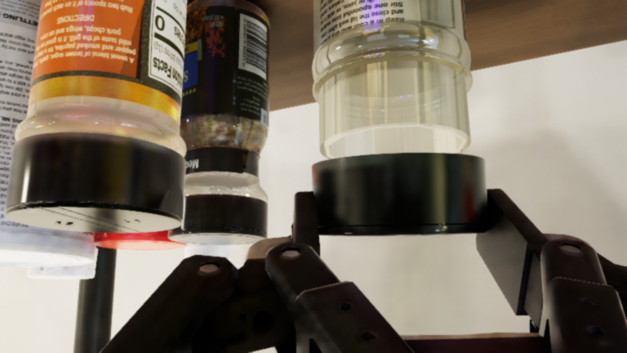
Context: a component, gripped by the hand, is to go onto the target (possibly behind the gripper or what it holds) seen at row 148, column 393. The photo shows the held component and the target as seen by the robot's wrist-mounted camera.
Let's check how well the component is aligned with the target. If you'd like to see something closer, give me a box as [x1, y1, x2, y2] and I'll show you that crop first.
[250, 60, 510, 320]
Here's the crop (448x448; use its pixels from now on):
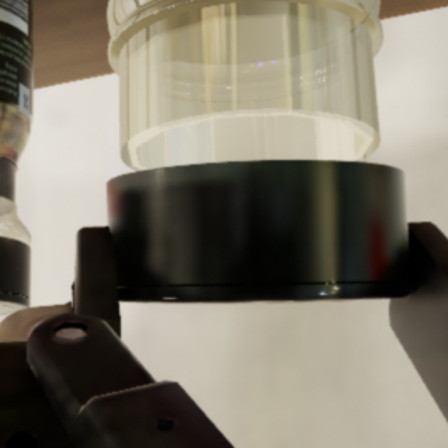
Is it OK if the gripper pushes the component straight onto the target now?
Not yet. Swing the component's rear end 9 degrees to the near side, pivoting on its leading end. Move the component 10 mm to the far side. Then guide it straight on.
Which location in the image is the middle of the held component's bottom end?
(252, 179)
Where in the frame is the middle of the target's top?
(247, 152)
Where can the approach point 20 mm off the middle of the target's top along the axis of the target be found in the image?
(252, 252)
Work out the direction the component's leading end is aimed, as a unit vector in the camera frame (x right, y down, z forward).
[-0.02, -1.00, 0.09]
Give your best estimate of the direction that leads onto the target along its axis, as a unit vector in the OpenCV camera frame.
[-0.01, -0.97, 0.24]
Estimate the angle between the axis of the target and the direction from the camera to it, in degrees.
73 degrees
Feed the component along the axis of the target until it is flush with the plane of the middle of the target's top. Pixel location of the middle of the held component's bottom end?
(250, 137)
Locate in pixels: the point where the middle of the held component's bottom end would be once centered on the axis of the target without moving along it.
(249, 192)
